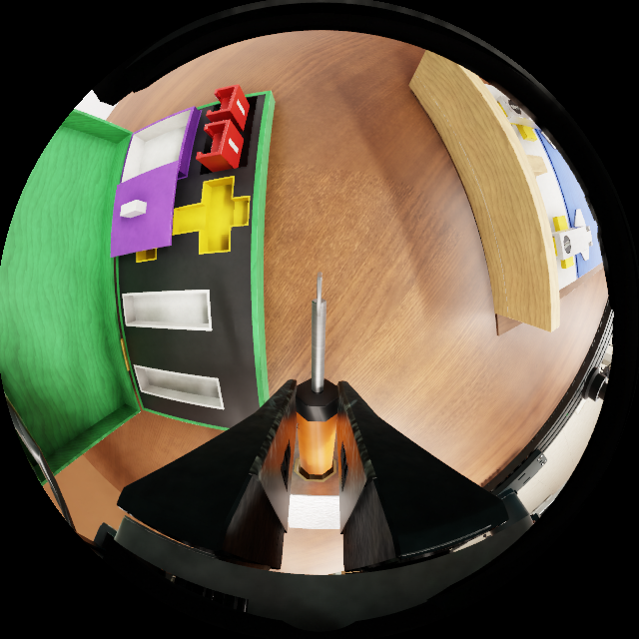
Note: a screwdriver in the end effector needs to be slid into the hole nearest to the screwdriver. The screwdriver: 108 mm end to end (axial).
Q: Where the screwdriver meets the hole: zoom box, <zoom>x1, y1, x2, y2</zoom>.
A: <zoom>240, 350, 390, 500</zoom>
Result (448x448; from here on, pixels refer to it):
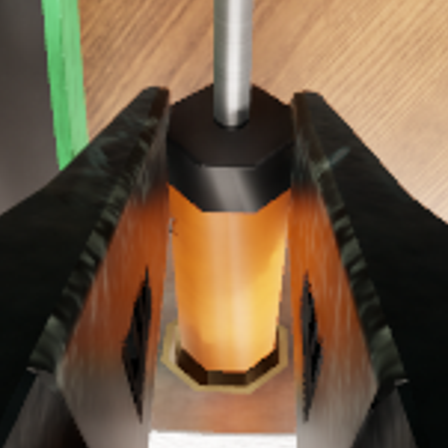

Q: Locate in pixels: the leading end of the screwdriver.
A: [227, 335]

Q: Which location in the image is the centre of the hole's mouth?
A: [225, 345]

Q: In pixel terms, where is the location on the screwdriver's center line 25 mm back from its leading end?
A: [228, 265]

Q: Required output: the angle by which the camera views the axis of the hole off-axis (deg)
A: 40

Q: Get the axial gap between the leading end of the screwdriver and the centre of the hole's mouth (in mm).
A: 2

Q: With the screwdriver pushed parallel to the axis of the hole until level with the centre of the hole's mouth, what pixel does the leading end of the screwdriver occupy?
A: [227, 342]

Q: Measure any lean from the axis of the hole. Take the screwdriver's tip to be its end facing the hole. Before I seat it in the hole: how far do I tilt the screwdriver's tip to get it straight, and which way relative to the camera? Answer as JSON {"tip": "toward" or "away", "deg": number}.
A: {"tip": "toward", "deg": 11}
